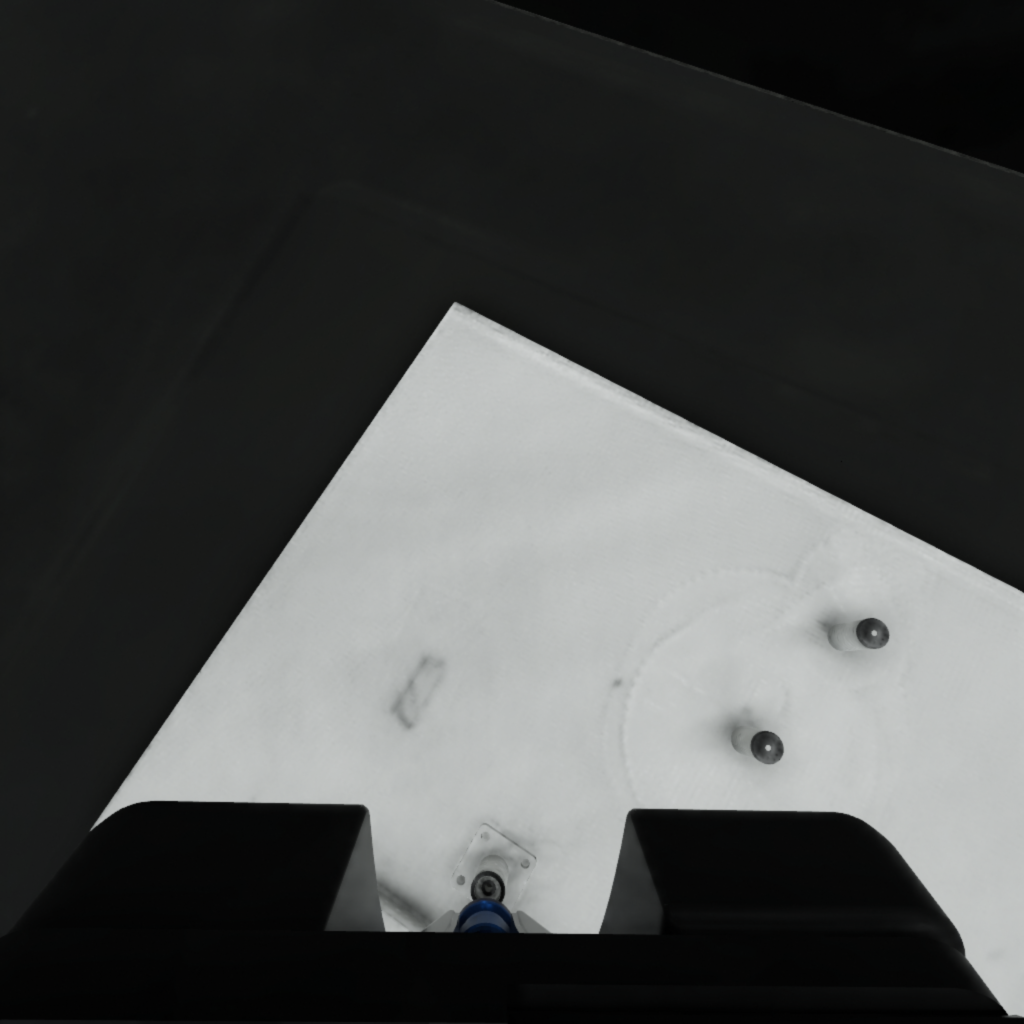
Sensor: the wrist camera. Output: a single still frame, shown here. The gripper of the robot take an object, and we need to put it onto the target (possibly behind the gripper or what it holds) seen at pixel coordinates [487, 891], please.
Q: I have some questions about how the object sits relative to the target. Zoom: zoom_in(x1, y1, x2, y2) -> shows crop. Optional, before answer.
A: zoom_in(390, 850, 560, 1020)
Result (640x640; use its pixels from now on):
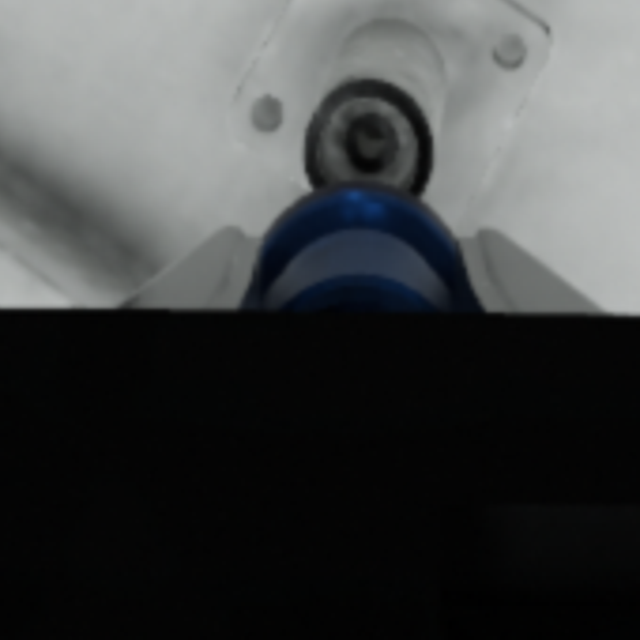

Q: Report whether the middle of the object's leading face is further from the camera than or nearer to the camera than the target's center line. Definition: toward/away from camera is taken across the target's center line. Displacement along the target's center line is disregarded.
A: Further

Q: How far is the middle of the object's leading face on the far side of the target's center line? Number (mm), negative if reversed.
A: 7.2

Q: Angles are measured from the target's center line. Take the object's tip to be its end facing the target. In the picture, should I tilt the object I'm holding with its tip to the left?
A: No
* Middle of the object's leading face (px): [357, 308]
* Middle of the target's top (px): [367, 154]
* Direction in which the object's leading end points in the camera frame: [-0.04, 0.26, 0.97]
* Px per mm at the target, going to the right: 15.8
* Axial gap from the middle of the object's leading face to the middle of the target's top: 3.6 mm
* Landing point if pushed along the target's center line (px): [362, 286]
